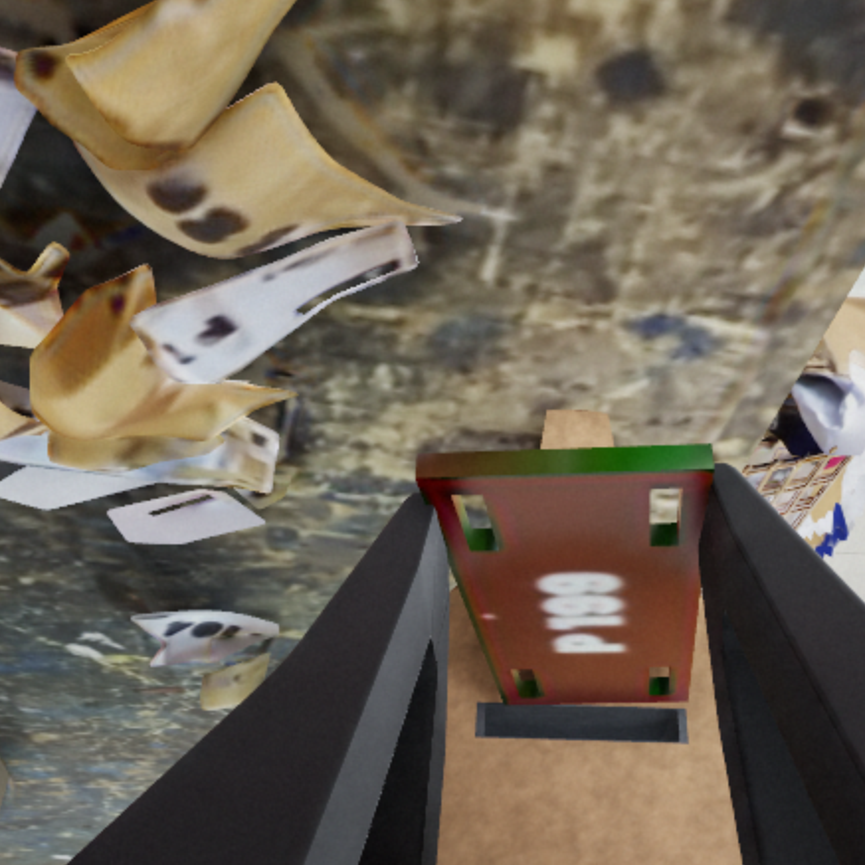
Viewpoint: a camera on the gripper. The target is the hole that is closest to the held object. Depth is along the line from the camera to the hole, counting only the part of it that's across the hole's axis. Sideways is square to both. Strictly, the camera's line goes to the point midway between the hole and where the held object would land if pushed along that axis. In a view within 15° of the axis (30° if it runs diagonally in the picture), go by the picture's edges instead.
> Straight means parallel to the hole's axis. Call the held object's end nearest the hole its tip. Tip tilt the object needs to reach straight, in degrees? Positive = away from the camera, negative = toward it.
-6°
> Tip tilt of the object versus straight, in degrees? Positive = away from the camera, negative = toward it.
+6°
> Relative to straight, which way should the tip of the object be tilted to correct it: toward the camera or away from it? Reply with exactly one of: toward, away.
toward
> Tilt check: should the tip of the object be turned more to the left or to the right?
left
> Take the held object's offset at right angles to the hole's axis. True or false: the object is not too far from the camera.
False
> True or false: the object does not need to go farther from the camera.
True
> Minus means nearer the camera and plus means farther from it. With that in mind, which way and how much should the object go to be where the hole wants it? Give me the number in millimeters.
-3 mm
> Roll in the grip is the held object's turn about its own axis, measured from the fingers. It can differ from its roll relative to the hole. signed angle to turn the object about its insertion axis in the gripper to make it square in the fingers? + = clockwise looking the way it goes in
-2°
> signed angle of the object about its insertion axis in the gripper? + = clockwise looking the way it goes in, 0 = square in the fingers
+2°
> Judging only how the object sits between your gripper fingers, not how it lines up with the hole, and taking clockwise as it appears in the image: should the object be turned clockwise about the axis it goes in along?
No
